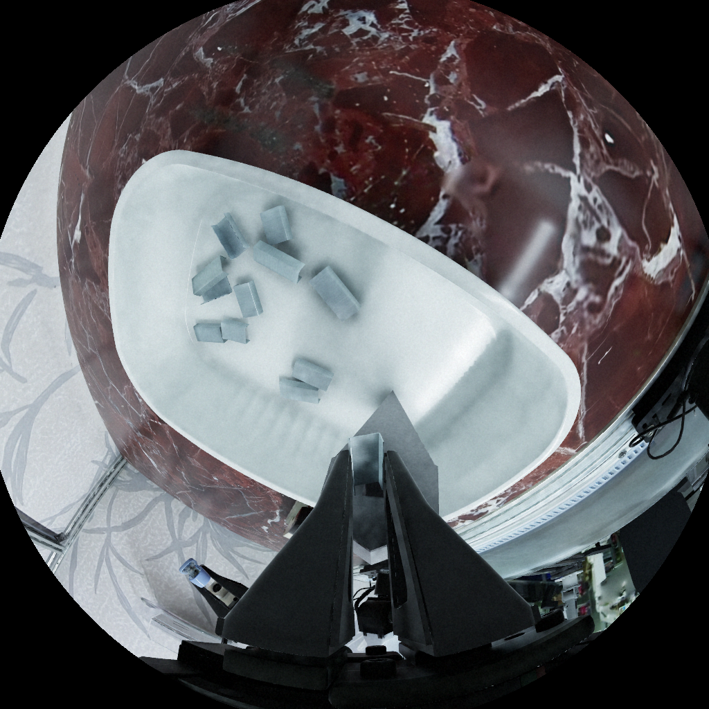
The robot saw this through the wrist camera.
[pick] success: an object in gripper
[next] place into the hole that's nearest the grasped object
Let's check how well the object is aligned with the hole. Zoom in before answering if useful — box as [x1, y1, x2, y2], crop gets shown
[300, 400, 420, 520]
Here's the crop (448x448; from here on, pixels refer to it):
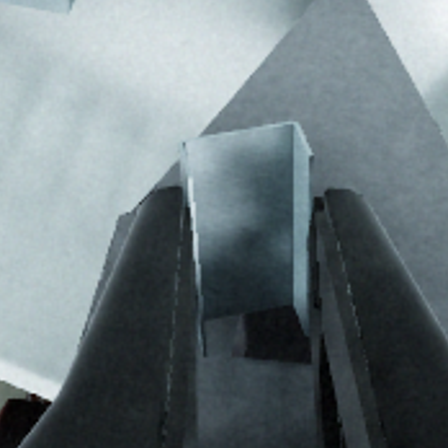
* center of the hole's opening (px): (300, 332)
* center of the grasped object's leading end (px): (251, 328)
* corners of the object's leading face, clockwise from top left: (193, 320), (296, 300), (309, 335), (203, 357)
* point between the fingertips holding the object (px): (248, 231)
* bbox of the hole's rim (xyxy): [231, 297, 366, 368]
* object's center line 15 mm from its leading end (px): (247, 245)
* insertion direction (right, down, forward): [0.06, 0.86, 0.51]
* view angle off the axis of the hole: 29 deg
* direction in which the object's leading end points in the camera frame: [0.05, 0.93, 0.36]
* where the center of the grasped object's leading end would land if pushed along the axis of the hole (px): (251, 336)
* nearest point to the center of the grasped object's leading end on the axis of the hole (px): (300, 324)
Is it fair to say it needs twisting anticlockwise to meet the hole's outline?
No
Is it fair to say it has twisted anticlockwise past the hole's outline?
Yes
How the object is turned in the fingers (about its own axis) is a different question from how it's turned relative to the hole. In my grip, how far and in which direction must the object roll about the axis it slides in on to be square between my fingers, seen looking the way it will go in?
11° clockwise
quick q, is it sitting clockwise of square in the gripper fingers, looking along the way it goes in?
no
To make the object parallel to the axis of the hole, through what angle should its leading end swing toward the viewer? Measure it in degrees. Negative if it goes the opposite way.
-10
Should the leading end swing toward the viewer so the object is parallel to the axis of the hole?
no
